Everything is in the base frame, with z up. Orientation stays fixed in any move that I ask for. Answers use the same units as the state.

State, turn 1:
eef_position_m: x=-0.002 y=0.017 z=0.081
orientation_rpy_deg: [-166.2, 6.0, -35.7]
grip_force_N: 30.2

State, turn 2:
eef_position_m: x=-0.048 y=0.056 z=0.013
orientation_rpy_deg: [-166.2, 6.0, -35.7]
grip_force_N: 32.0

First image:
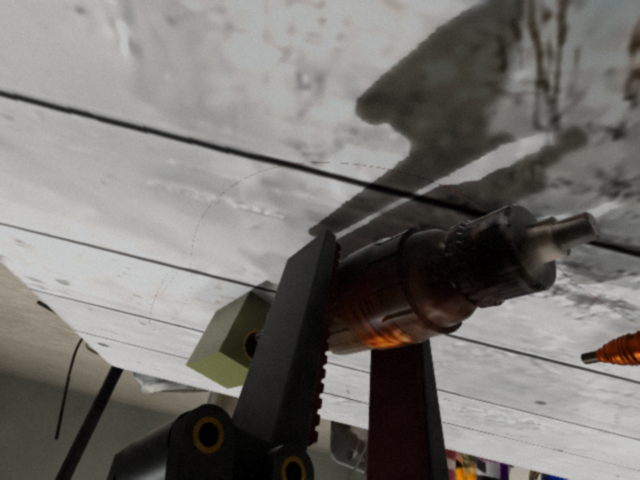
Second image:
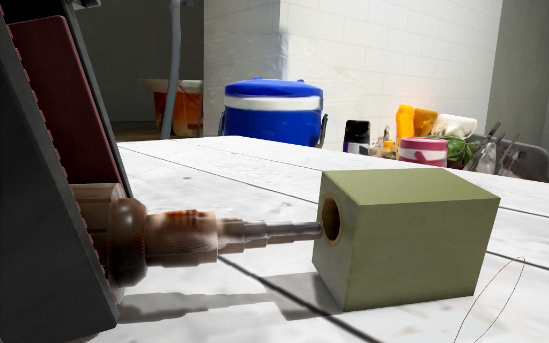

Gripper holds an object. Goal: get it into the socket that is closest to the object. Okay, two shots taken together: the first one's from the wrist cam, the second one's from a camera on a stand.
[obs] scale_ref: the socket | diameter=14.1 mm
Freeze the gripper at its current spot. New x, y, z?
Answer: x=-0.048 y=0.056 z=0.013
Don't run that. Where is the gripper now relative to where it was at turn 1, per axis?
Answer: x=-0.046 y=0.039 z=-0.068
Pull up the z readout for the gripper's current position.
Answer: 0.013
